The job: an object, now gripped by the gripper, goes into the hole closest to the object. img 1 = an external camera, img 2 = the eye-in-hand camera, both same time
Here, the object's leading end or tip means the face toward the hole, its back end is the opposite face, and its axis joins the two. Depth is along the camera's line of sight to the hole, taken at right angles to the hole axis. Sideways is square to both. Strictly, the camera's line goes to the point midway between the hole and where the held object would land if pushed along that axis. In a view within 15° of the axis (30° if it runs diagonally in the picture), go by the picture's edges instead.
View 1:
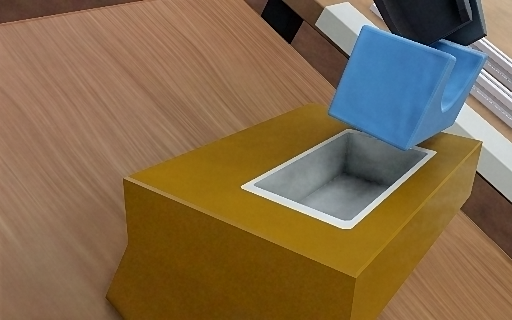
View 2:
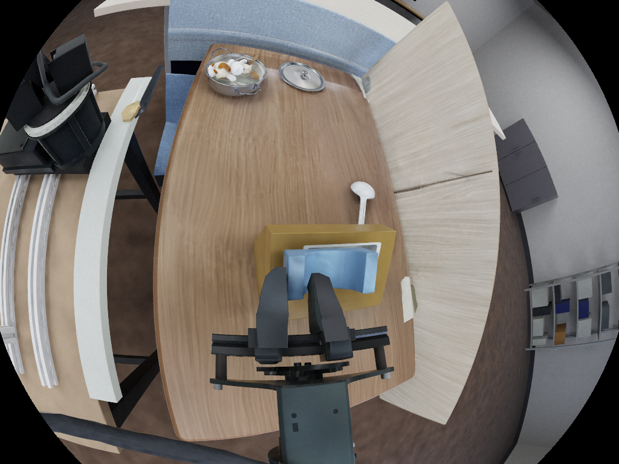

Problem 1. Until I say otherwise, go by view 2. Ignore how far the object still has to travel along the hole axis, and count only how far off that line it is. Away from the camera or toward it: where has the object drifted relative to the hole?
Toward it
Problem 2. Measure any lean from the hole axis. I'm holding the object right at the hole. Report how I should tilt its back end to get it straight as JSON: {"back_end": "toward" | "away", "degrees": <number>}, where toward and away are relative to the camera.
{"back_end": "away", "degrees": 13}
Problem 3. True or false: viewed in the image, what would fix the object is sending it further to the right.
True
